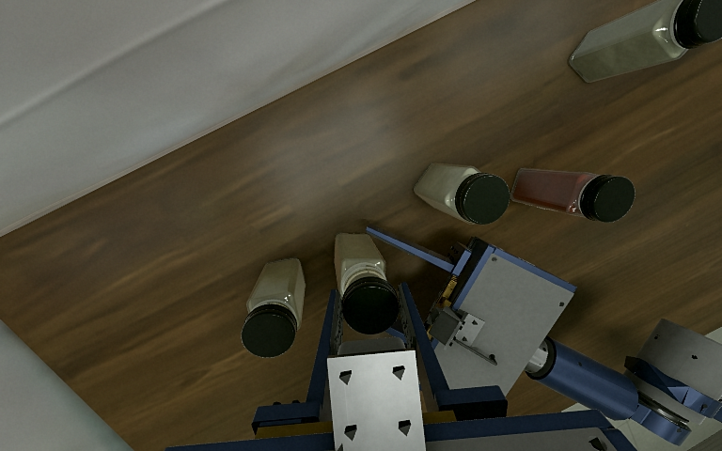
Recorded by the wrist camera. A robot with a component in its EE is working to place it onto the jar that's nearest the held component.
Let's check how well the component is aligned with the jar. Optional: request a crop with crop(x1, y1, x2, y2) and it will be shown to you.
crop(310, 240, 420, 350)
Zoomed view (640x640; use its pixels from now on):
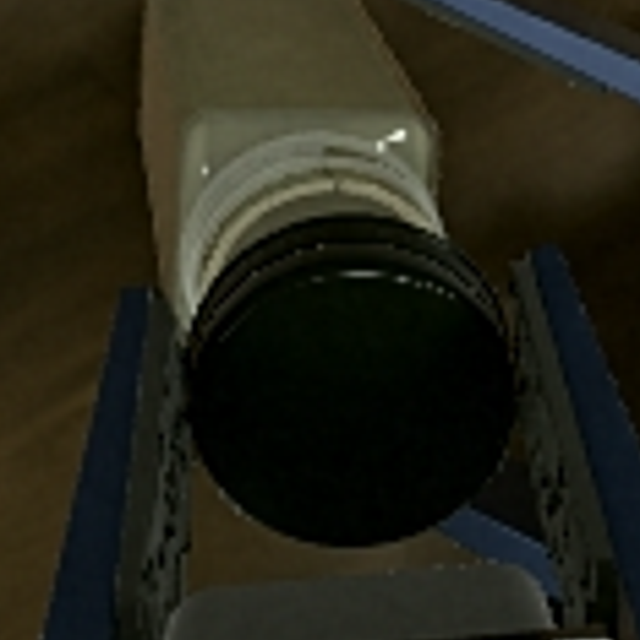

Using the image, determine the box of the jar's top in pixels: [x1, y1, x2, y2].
[198, 178, 451, 410]

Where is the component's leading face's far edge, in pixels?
(393, 489)

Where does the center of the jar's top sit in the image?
(326, 296)

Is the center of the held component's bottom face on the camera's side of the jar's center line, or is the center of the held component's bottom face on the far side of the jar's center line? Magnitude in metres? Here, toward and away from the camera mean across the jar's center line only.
camera's side, 0.0007 m

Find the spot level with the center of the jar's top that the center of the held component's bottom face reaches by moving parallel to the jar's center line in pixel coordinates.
(325, 292)

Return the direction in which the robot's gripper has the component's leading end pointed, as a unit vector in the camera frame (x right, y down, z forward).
[-0.02, -0.27, 0.96]

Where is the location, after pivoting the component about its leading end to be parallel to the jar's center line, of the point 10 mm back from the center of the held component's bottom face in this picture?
(362, 399)

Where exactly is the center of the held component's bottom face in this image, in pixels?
(348, 357)

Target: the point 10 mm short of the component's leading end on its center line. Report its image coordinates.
(352, 400)
